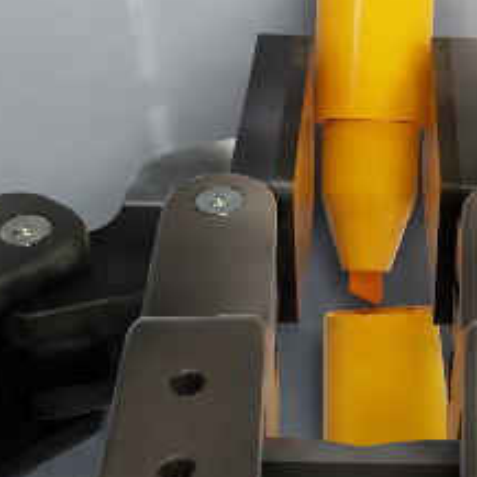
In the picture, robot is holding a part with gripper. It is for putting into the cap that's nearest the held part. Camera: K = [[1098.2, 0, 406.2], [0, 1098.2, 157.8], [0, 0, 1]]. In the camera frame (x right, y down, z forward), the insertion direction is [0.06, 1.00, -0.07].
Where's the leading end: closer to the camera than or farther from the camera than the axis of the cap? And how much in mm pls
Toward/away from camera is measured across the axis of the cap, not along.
Can't tell exactly from this view: somewhere between 6.0 mm closer and 14.0 mm farther. I'd look again from closer, or from another side.
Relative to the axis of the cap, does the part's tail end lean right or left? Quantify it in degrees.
Right, 5°
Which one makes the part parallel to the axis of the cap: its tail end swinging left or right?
Left
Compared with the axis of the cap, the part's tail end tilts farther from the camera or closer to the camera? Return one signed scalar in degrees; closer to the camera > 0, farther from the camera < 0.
2
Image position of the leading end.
(368, 305)
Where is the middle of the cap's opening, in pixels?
(380, 310)
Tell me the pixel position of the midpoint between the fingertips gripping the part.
(371, 97)
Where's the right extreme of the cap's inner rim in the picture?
(429, 308)
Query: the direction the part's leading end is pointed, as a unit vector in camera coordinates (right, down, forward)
[-0.03, 1.00, -0.05]
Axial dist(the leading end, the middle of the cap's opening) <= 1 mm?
Yes
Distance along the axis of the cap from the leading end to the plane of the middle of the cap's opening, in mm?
0.7 mm
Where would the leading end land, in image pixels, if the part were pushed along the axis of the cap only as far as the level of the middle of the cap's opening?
(369, 310)
